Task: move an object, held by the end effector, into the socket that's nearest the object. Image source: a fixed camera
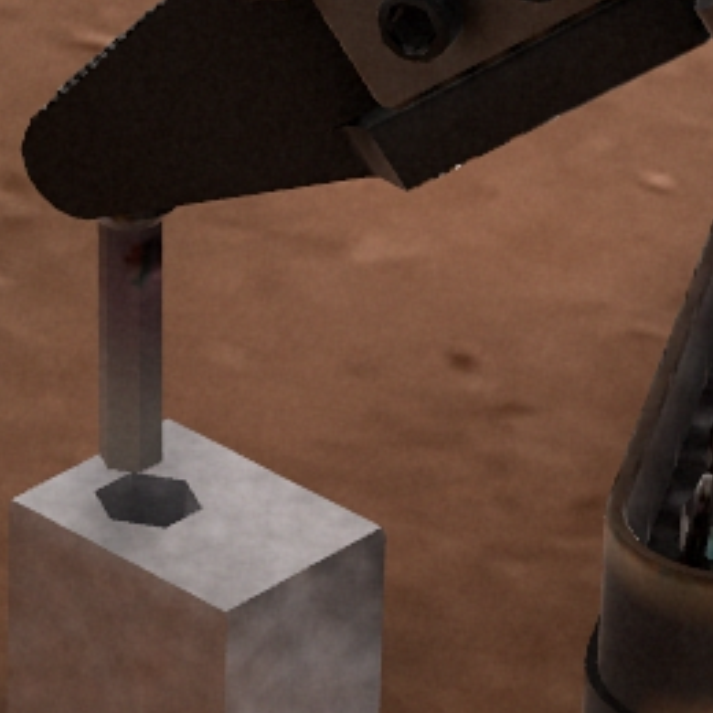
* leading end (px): [131, 457]
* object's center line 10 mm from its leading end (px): [130, 331]
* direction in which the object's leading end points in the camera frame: [-0.01, 0.90, 0.44]
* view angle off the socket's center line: 59 deg
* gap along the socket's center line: 2.5 mm
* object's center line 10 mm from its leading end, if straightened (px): [133, 334]
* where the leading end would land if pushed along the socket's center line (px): [130, 488]
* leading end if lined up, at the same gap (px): [148, 469]
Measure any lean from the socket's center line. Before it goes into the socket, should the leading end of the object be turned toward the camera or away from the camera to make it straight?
away
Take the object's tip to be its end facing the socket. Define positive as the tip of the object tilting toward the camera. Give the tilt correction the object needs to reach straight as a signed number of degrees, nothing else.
-2
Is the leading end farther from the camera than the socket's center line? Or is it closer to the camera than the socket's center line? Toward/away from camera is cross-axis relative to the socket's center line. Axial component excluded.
farther
